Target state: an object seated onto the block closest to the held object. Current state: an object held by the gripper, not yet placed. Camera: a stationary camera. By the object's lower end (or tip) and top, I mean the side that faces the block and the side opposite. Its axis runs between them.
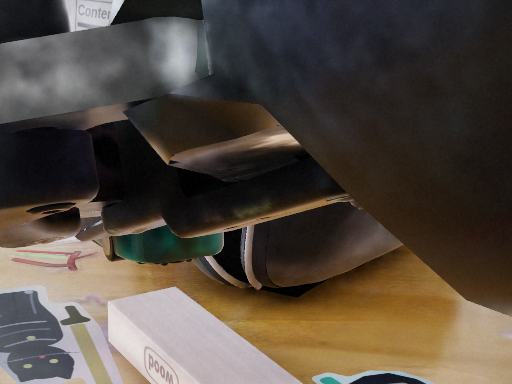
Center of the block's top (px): (199, 340)
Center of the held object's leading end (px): (132, 240)
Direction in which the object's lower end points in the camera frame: [0.04, 0.98, 0.18]
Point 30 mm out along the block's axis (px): (200, 242)
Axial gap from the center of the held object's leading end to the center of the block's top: 35.2 mm
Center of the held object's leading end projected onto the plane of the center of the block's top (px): (134, 360)
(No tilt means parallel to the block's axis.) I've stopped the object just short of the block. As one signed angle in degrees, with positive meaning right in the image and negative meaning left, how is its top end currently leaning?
-3.0°
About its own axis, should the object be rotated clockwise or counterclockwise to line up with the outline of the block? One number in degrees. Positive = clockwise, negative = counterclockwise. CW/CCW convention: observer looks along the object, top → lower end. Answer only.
-5.1
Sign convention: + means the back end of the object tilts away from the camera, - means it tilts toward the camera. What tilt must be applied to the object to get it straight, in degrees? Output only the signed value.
-7.6
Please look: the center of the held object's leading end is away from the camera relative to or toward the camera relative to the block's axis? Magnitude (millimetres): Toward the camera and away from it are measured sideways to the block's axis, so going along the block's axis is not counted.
Toward, 11.6 mm
